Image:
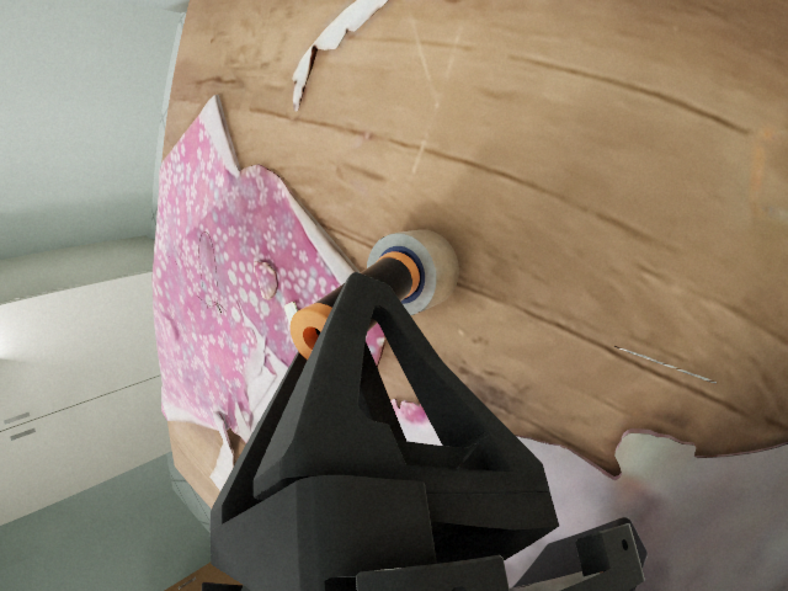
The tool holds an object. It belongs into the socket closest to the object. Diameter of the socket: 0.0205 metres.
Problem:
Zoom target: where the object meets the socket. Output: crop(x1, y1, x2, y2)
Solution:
crop(240, 160, 490, 410)
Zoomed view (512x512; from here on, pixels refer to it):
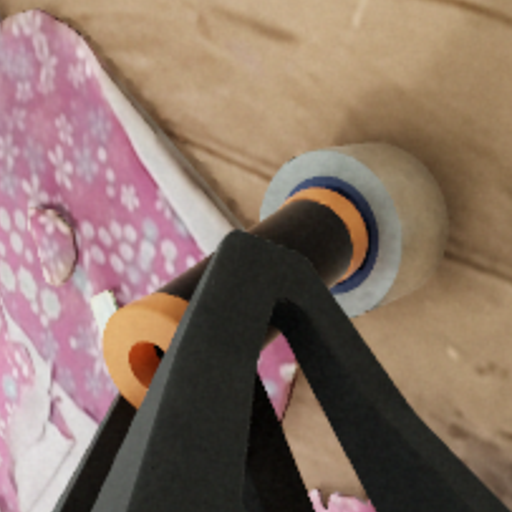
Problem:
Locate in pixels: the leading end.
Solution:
(323, 233)
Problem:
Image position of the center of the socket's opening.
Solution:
(326, 235)
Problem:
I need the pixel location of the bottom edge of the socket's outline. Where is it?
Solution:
(340, 285)
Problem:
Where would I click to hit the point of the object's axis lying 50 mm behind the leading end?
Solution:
(179, 346)
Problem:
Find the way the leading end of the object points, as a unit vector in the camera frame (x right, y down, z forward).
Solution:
[0.43, -0.37, 0.82]
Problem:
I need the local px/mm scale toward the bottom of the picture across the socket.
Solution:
5.0
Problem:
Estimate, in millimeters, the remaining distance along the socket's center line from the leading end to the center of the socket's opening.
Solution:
3 mm
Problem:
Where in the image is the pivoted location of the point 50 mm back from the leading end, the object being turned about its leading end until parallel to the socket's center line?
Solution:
(139, 286)
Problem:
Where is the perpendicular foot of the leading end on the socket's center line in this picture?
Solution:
(318, 238)
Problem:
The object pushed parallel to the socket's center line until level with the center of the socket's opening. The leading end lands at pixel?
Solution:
(332, 231)
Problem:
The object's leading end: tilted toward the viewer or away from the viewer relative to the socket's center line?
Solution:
away
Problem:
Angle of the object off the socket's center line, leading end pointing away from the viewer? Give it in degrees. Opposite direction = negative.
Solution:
+4
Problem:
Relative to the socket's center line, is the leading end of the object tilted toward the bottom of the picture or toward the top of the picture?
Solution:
up
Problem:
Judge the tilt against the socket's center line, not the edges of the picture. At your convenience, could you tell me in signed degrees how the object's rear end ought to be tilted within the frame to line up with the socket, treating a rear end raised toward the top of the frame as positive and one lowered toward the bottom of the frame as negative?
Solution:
+12°
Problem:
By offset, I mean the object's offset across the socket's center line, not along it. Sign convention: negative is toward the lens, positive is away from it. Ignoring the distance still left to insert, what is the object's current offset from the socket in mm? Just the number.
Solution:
-2
